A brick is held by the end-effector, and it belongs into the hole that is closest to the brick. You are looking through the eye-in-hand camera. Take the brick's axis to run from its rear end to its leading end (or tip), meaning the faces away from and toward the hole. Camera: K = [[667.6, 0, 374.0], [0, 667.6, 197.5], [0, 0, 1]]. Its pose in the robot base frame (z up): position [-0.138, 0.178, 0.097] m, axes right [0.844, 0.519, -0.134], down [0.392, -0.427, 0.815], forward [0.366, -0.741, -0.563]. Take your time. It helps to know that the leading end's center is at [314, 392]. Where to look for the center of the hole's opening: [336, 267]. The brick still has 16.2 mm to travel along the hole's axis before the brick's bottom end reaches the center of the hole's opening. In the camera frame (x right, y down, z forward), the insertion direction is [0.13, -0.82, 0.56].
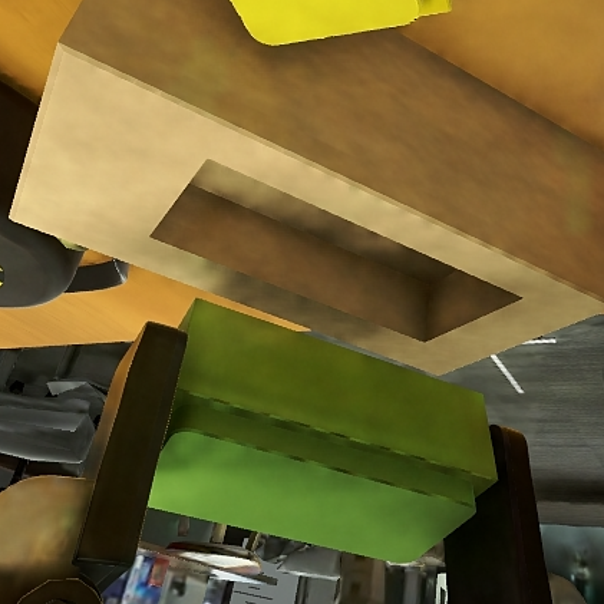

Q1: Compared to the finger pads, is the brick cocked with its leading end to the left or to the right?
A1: right
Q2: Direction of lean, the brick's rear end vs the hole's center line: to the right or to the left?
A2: right
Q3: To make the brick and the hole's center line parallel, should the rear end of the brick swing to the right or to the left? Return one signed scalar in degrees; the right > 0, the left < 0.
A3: -6.7
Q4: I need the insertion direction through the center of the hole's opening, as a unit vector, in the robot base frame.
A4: [0.00, 0.00, -1.00]
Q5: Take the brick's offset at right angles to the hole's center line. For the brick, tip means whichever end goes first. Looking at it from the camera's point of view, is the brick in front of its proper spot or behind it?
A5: behind
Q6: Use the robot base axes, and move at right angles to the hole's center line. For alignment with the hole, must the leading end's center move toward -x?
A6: yes
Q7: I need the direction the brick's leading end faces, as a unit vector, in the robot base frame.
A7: [0.02, -0.33, -0.94]
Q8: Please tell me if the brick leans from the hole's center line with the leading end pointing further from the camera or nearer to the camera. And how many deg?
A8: 18.1° further
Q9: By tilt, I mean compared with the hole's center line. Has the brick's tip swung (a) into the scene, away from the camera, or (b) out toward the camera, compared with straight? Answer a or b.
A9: a
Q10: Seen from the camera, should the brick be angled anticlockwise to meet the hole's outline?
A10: No
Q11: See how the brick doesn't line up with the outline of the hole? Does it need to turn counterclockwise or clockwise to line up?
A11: clockwise
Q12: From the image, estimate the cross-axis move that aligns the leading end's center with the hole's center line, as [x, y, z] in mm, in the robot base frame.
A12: [-10.5, 22.9, 0.0]
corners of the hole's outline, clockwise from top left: [205, 157], [523, 297], [425, 343], [149, 237]
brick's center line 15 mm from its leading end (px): [311, 458]
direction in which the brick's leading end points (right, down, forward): [-0.03, -0.62, 0.78]
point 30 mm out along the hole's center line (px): [305, 426]
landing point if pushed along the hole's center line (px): [327, 320]
